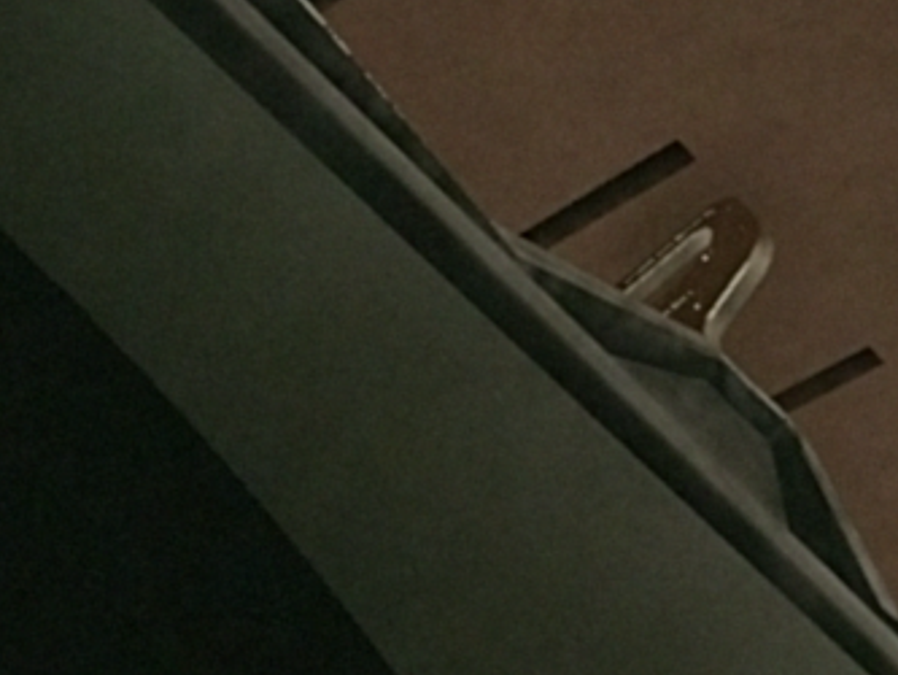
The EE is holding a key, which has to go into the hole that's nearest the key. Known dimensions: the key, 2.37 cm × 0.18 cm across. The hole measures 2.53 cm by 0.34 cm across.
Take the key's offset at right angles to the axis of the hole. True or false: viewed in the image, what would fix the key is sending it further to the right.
False

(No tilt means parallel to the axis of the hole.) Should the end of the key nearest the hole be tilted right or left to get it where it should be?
left

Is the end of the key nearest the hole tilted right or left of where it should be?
right

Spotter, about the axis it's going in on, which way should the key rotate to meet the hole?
Clockwise

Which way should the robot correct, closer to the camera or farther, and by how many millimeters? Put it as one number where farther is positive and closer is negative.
+1.3 mm

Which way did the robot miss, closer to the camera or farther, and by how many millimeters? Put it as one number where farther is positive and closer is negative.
-1.3 mm

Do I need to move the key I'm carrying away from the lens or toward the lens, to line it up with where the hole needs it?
I need to move it away from the lens.

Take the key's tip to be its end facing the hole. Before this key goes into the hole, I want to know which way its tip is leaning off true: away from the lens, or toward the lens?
Away from the lens

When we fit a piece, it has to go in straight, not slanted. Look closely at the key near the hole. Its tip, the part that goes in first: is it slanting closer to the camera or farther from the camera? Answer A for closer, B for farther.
B

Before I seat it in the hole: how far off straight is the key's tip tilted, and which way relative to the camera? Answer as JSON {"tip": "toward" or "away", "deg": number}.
{"tip": "away", "deg": 17}
